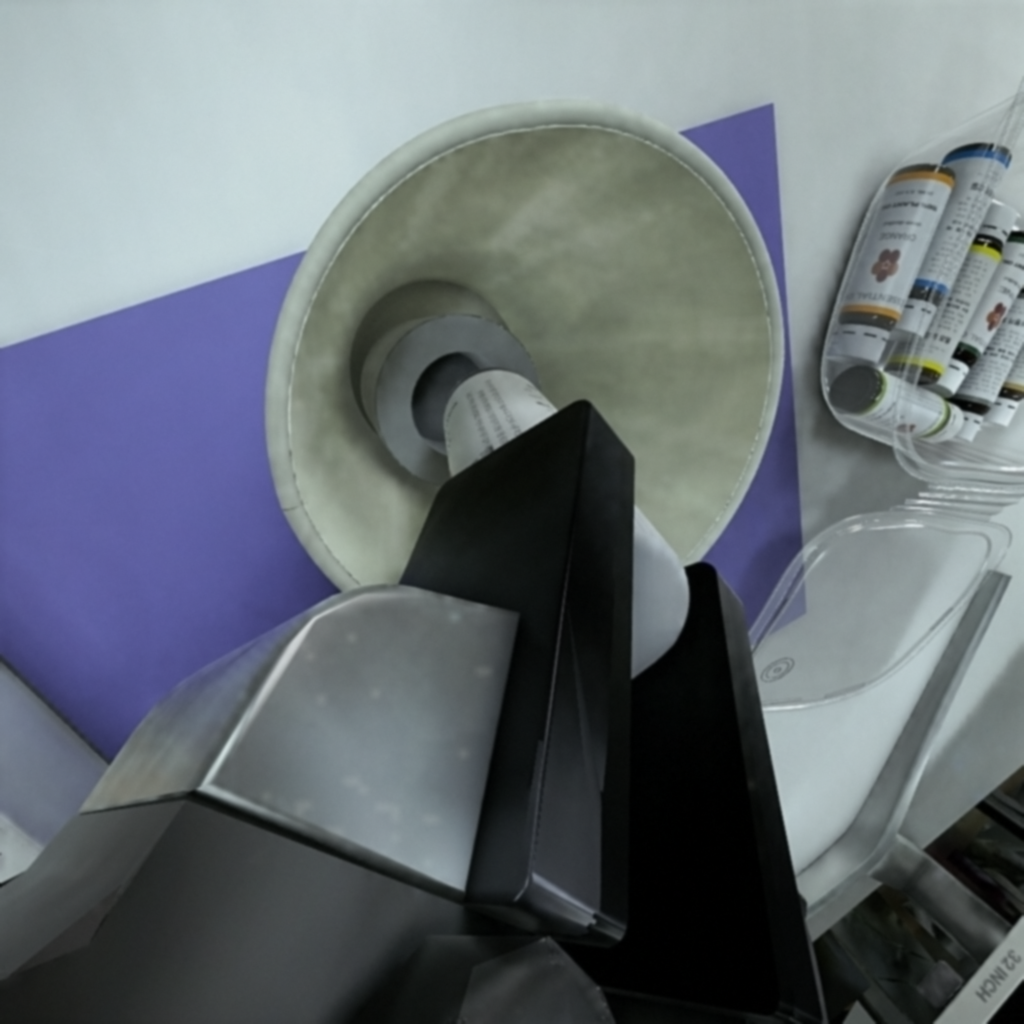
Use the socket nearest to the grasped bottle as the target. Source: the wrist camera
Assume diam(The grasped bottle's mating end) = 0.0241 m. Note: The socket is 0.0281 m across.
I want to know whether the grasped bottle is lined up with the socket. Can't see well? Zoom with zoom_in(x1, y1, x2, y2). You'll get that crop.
zoom_in(370, 310, 570, 510)
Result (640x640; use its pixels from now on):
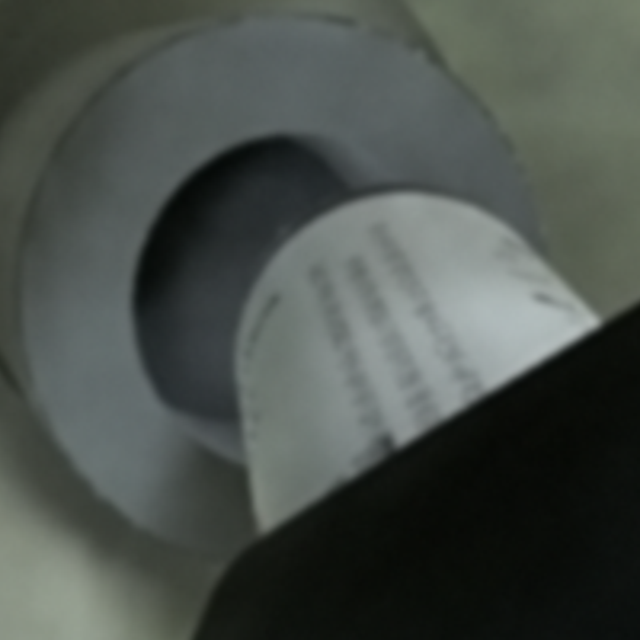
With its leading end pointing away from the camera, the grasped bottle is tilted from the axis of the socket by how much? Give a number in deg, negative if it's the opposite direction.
7
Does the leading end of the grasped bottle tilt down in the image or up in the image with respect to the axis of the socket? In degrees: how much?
10 degrees up
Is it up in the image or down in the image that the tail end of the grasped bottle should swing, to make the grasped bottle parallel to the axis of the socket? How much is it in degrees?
10 degrees up
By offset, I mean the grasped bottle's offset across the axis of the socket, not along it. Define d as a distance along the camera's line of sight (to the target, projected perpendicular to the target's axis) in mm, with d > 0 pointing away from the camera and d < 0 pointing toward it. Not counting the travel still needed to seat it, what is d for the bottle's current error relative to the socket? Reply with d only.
2
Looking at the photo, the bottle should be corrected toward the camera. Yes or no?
Yes
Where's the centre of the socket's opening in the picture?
(299, 308)
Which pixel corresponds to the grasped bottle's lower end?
(393, 341)
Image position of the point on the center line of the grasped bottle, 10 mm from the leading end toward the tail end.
(412, 377)
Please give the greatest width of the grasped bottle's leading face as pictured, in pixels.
314
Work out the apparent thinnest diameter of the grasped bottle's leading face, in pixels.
304
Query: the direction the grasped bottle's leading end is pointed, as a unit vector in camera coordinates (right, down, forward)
[-0.17, -0.43, 0.89]
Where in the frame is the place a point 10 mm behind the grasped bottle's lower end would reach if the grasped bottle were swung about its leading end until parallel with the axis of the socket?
(438, 362)
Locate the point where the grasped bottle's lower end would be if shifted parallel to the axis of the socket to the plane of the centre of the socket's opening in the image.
(328, 311)
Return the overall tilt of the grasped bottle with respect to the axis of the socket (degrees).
12
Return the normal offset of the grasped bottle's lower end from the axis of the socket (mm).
3
